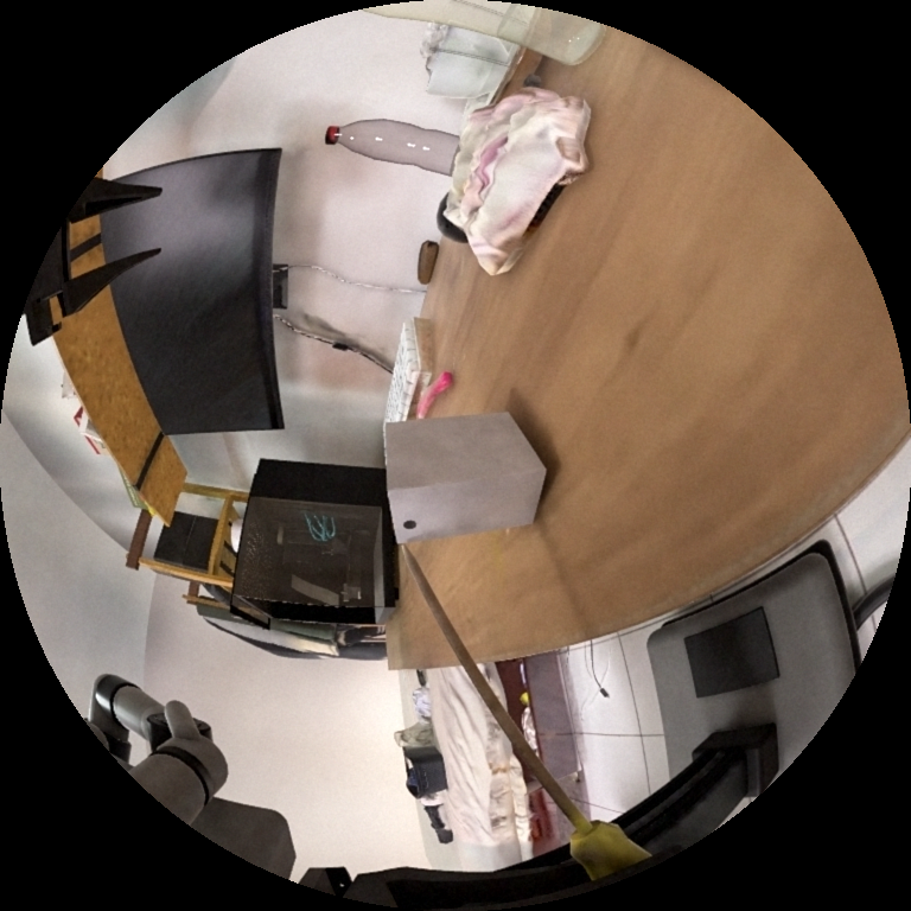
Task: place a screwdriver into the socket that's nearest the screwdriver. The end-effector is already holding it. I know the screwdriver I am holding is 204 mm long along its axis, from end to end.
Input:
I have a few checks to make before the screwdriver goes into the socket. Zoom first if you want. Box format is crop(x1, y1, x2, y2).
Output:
crop(350, 480, 470, 600)
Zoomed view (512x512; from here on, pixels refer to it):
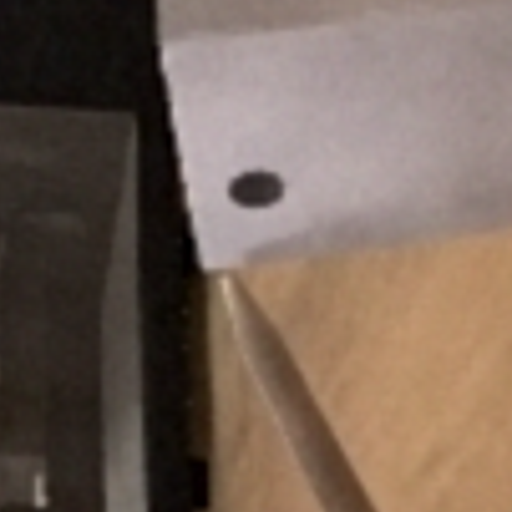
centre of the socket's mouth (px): (256,189)
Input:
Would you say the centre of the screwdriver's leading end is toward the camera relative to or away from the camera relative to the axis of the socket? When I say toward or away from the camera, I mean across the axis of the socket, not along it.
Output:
away
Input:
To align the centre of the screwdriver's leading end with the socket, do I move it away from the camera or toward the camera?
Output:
toward
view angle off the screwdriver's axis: 55.2 degrees
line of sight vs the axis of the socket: 49.1 degrees
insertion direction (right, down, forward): [-0.19, -0.59, 0.78]
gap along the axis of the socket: 2.2 mm
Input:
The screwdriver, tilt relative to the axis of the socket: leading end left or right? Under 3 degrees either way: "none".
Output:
left
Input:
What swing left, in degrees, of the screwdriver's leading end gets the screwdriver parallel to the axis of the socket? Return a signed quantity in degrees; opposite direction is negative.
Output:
-16.7
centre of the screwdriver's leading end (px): (229,279)
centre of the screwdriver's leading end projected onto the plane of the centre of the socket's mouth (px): (227,261)
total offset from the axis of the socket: 10.7 mm
